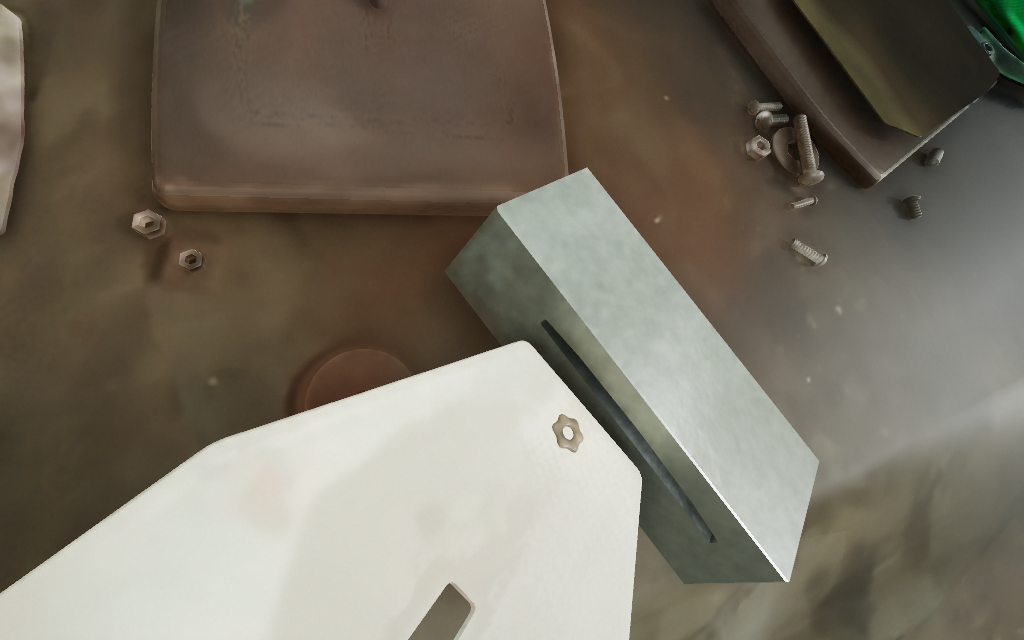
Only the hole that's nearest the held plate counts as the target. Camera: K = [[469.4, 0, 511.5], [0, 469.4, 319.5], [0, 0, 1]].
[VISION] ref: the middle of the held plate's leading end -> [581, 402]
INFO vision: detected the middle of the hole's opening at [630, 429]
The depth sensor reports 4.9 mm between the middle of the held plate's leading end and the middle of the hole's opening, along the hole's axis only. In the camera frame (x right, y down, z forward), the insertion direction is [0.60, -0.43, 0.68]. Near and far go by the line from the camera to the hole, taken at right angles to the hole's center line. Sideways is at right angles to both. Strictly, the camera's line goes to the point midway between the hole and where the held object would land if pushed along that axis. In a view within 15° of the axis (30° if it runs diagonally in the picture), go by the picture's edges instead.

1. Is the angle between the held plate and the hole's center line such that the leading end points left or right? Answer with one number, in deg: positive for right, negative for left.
-7
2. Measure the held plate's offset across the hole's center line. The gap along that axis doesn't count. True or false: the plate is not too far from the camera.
True
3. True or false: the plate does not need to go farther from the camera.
False
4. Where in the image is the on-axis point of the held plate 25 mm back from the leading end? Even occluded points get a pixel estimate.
[527, 488]
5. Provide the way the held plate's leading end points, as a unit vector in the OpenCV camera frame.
[0.50, -0.49, 0.71]
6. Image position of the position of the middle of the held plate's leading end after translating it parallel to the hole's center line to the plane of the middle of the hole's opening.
[592, 390]
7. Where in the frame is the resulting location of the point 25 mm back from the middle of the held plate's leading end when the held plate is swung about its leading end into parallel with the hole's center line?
[513, 477]
